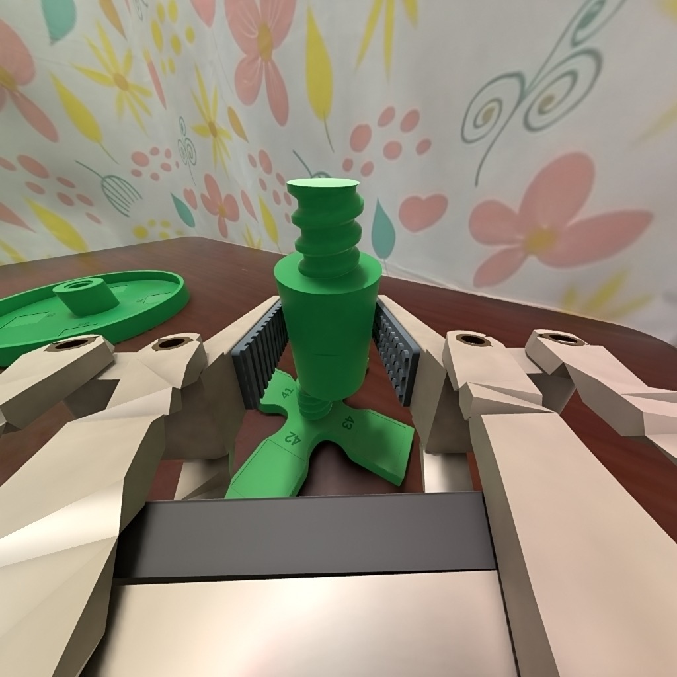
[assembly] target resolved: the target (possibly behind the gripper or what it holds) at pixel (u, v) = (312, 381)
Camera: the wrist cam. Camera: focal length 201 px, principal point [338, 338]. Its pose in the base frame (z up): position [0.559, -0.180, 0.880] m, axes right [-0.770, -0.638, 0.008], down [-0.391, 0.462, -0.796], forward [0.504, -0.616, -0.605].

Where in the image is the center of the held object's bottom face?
[331, 370]

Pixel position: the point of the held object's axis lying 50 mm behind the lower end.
[329, 302]

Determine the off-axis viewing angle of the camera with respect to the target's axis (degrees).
41°

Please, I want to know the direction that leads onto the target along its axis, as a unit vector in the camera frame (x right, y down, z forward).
[-0.01, 0.80, 0.61]

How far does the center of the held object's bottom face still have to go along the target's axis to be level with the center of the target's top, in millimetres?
7.1 mm

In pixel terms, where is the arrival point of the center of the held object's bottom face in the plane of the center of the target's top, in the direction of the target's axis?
[331, 377]

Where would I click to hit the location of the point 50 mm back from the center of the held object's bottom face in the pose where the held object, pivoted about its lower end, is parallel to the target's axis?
[330, 296]

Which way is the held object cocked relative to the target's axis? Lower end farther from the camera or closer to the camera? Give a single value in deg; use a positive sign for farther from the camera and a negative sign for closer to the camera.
6

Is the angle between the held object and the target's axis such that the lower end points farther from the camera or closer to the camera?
Farther

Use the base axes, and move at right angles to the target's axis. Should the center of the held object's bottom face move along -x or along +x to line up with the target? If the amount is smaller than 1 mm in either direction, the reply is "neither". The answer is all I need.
+x

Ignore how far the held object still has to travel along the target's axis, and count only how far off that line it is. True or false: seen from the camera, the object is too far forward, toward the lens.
False

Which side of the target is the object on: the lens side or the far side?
the far side

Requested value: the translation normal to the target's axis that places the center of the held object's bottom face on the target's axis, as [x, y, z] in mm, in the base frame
[7.1, 10.1, 0.0]

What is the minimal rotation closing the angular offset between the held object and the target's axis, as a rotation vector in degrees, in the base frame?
[5, 4, 0]

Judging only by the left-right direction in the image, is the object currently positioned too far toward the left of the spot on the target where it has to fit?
No

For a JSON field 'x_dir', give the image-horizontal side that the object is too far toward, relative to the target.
right

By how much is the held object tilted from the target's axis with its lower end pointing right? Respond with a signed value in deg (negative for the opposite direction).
1

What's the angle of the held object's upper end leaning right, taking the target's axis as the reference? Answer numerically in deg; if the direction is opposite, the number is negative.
-1
